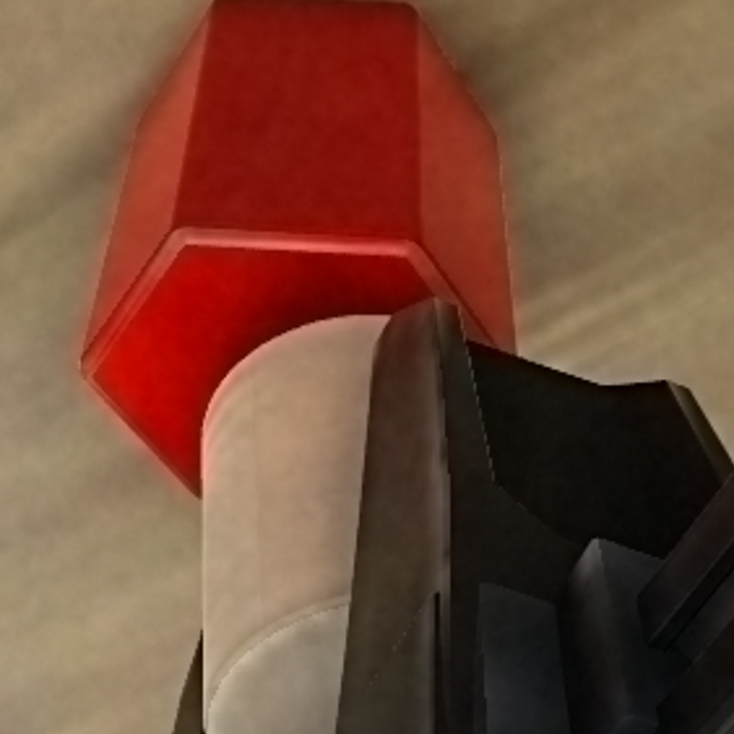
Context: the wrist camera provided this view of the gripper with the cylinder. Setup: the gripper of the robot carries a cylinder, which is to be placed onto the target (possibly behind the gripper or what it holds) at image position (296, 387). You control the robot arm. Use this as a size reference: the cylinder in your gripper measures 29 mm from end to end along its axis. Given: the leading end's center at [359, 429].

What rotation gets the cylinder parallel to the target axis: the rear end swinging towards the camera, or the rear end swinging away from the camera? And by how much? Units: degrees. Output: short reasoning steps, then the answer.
Leading end at [359, 429]
10 mm back along its center line: [370, 516]
If it were straight, that would be at [356, 520]
The difference has a component of 4.7 px towards the camera
At about 7.38 px/mm, that's 4.7 / 7.38 = 0.6 mm
Its rear end leans asin(0.6 / 10) = 3° that way, so its leading end points away from the camera
Answer: Away, 3°
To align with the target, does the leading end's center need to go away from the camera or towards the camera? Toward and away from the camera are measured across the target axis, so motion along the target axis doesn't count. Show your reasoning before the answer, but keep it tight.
Leading end at [359, 429], target at [296, 387]
Gap along the axis ≈ 5.4 mm
Pushed straight on, it lands at [360, 384]
Its miss has a component of 7.8 px towards the camera
Scale that way ≈ 7.22 px/mm
Offset = 7.8 / 7.22 = 1.1 mm
Answer: Away
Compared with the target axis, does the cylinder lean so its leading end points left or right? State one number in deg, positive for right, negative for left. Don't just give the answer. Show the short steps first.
Leading end at [359, 429]
10 mm back along its center line: [370, 516]
If it were straight, that would be at [356, 520]
The difference has a component of 14.2 px right
At about 11.73 px/mm, that's 14.2 / 11.73 = 1.2 mm
Its rear end leans asin(1.2 / 10) = 7° that way, so its leading end points left
Answer: -7
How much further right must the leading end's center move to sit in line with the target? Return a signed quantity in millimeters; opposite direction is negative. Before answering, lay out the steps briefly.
Leading end at [359, 429], target at [296, 387]
Gap along the axis ≈ 5.4 mm
Pushed straight on, it lands at [360, 384]
Its miss has a component of 63.8 px right
Scale that way ≈ 10.55 px/mm
Offset = 63.8 / 10.55 = 6.0 mm
Answer: -6.0
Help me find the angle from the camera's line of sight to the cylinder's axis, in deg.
46°
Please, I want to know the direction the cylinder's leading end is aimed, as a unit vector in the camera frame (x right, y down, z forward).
[-0.04, -0.53, 0.85]
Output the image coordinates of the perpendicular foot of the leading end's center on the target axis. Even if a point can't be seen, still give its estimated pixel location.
[293, 432]
